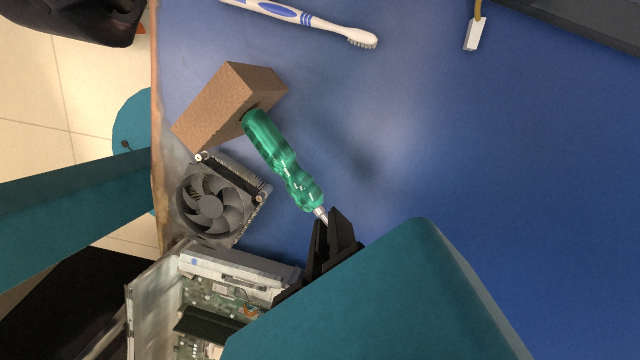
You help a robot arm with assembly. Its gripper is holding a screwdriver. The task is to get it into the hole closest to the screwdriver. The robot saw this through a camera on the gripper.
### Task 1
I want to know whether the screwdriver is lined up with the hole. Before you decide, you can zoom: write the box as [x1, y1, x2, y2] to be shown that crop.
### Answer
[220, 80, 350, 210]
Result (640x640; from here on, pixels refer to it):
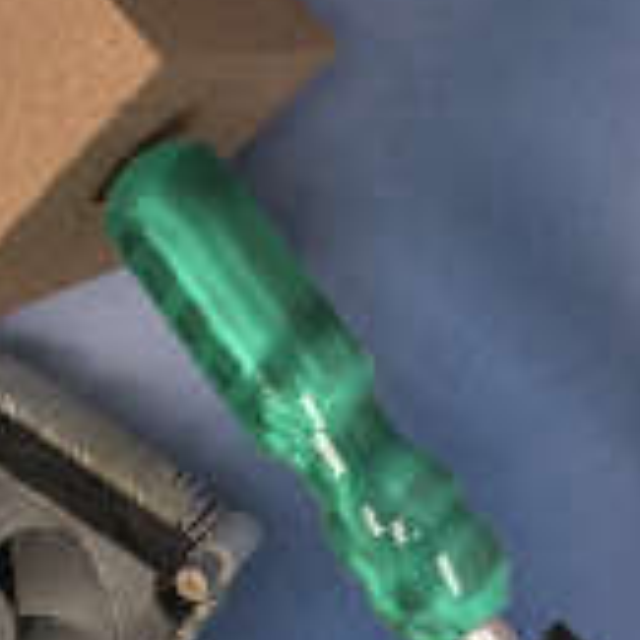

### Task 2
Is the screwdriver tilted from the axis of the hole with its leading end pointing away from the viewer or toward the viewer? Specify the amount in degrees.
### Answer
Away, 13.7°

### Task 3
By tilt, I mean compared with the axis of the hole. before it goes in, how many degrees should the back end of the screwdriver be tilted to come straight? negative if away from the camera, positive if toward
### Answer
-13.7°

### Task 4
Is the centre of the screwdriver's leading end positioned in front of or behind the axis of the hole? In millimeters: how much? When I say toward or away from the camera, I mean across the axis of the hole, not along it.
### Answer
Hard to tell from this view: somewhere between 11 mm in front and 5 mm behind. A closer look or another angle would help.

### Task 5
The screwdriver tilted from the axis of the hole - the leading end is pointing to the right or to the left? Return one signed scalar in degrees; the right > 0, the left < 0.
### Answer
3.9

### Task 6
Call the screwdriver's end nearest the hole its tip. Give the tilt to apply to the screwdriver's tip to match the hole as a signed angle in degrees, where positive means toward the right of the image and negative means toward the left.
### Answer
-3.9°

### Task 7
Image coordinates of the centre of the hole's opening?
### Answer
(148, 153)

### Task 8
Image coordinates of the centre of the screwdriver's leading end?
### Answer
(146, 173)

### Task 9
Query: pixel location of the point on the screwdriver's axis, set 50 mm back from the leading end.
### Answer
(316, 399)

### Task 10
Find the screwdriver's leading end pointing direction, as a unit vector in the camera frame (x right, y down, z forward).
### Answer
[-0.60, -0.79, 0.08]

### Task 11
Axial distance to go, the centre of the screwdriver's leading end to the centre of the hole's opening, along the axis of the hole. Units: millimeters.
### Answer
2 mm

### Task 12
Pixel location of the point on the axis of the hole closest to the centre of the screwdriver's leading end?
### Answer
(156, 161)

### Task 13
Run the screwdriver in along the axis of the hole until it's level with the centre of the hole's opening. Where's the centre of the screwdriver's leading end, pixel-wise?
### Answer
(138, 164)
